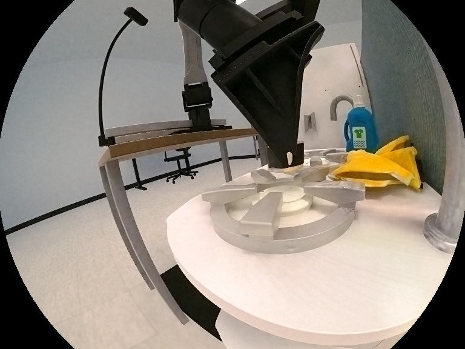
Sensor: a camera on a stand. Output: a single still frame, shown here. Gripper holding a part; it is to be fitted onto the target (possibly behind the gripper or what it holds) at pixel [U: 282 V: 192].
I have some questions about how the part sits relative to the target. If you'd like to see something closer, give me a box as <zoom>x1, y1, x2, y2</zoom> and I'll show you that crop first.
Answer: <zoom>230, 130, 330, 230</zoom>
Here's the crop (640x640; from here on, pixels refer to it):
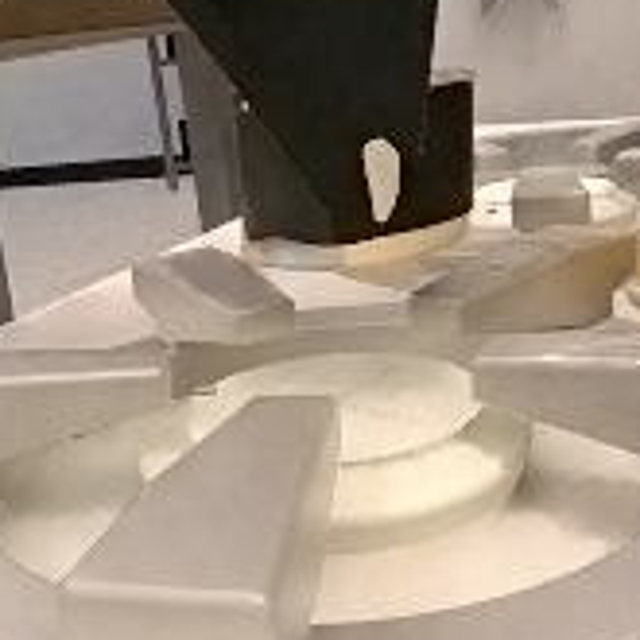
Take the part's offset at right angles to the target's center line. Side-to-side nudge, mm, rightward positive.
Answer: -5 mm
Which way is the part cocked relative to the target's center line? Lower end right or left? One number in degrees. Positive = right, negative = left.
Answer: 1.4
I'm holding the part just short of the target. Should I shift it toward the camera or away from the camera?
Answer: I should shift it toward the camera.
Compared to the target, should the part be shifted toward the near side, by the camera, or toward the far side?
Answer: Toward the near side, 9 mm.
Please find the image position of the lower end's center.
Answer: [356, 249]
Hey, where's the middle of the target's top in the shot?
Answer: [332, 400]
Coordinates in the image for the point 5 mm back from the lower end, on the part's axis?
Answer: [351, 214]
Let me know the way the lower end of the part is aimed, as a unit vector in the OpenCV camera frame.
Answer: [0.18, 0.97, 0.17]
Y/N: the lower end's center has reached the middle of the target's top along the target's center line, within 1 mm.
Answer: no
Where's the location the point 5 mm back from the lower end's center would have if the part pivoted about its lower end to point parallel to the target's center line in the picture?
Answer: [352, 214]
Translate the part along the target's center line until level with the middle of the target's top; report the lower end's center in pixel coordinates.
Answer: [366, 376]
